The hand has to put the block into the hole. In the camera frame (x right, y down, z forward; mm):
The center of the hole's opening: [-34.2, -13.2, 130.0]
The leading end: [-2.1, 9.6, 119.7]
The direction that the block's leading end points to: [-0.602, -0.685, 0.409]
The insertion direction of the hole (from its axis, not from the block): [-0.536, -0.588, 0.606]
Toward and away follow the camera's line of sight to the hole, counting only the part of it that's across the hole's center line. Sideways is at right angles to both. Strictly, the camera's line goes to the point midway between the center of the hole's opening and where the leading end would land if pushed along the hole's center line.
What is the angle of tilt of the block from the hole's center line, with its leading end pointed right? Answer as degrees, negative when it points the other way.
-1
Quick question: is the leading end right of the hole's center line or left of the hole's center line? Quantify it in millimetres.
10 mm right
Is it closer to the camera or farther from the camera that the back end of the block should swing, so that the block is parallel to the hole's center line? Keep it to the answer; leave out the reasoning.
closer
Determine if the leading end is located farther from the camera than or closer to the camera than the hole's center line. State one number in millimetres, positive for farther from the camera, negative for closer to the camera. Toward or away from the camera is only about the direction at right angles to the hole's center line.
+14
